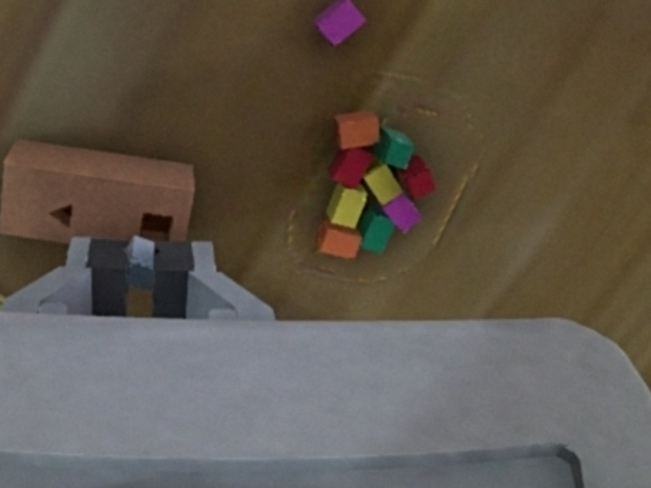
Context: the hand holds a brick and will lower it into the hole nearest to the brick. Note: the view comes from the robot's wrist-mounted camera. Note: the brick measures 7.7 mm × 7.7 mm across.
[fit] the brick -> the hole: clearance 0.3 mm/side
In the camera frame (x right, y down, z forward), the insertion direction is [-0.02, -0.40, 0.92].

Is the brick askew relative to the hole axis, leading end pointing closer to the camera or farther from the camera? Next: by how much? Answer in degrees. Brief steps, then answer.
Leading end at (142, 250)
10 mm back along its center line: (141, 273)
If it were straight, that would be at (141, 269)
The difference has a component of 5.1 px farther from the camera
At about 3.46 px/mm, that's 5.1 / 3.46 = 1.5 mm
Its back end leans asin(1.5 / 10) = 9° that way, so its leading end points closer to the camera
Answer: 9° closer

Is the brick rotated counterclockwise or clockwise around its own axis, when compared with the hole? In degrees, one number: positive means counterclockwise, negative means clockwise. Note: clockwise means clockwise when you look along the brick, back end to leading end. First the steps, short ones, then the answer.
Across its leading end, its midline runs from (128, 246) to (156, 254)
Matched to the hole, that would run from (127, 248) to (156, 252)
So it's rolled about 13° clockwise
Answer: -13

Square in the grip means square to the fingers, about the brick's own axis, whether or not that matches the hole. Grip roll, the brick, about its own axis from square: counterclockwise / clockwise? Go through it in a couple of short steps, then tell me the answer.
Across its leading end, its midline runs from (128, 246) to (156, 254)
Square in the fingers, that would run from (127, 250) to (157, 251)
So it's rolled about 19° clockwise
Answer: Clockwise

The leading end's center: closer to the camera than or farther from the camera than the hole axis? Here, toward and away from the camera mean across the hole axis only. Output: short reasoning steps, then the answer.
Leading end at (142, 250), hole at (156, 228)
Gap along the axis ≈ 7.1 mm
Pushed straight in, it lands at (143, 238)
Its miss has a component of 10.1 px farther from the camera
Scale that way ≈ 3.31 px/mm
Offset = 10.1 / 3.31 = 3.1 mm
Answer: Farther

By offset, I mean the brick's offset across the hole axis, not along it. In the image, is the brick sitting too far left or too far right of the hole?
Left

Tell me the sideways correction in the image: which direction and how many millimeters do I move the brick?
Right, 3.4 mm
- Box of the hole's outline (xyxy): [138, 212, 173, 244]
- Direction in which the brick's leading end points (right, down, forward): [-0.01, -0.53, 0.85]
